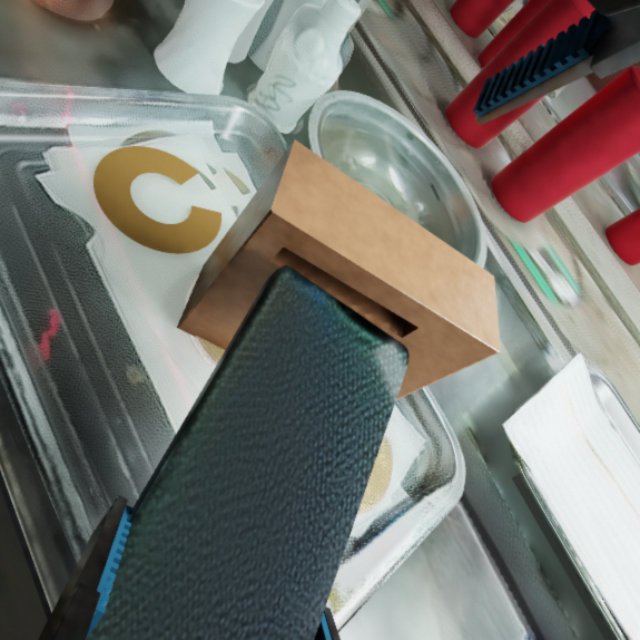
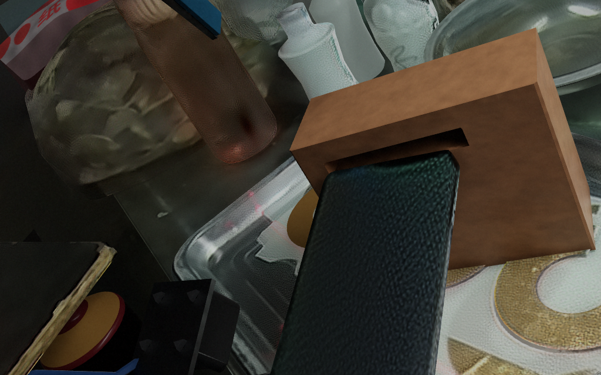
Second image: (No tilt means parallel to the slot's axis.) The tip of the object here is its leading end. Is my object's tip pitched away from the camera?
No.
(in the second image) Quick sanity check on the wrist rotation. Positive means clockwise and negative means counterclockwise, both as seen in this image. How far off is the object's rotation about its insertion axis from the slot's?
-3°
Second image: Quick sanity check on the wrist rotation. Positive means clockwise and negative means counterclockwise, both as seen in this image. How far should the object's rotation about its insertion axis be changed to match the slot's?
3°
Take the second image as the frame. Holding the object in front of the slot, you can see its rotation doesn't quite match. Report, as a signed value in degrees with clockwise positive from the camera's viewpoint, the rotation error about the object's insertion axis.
-3 degrees
